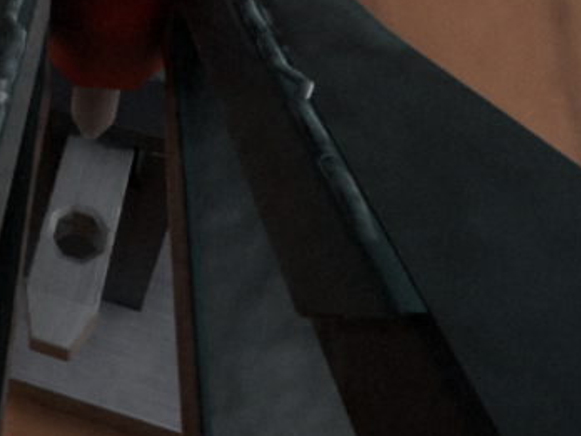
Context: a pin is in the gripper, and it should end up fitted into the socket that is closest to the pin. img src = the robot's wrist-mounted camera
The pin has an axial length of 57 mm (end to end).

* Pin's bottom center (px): (90, 131)
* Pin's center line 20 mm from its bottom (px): (100, 60)
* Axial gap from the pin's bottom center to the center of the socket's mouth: 28 mm
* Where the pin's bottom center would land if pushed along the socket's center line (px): (78, 214)
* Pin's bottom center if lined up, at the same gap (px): (89, 150)
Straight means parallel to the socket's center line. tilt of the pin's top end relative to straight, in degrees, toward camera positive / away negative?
+3°
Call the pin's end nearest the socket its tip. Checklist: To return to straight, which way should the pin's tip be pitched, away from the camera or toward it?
The tip should be pitched 3° toward the camera.
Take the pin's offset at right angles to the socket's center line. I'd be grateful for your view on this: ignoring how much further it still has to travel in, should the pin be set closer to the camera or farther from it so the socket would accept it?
closer
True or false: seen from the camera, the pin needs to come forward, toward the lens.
True
